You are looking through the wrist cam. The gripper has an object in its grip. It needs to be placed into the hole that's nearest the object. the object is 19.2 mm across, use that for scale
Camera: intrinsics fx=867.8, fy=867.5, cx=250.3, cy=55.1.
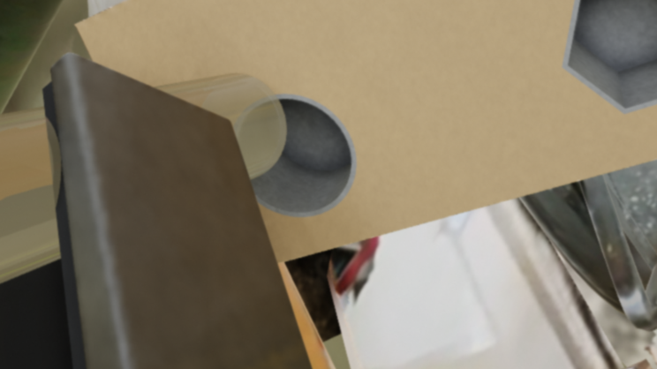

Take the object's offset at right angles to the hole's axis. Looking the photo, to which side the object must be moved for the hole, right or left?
Right
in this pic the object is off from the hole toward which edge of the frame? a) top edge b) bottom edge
a
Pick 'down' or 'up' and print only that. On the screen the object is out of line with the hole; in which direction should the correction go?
down
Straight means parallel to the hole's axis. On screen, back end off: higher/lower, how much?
Higher, 11°
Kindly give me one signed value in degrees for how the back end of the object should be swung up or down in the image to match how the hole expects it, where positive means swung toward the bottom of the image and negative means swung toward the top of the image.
+11°
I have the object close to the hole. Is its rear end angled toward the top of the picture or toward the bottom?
Top
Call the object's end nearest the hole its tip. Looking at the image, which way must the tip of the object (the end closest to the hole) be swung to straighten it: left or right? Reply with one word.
left
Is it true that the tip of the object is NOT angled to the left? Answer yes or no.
yes
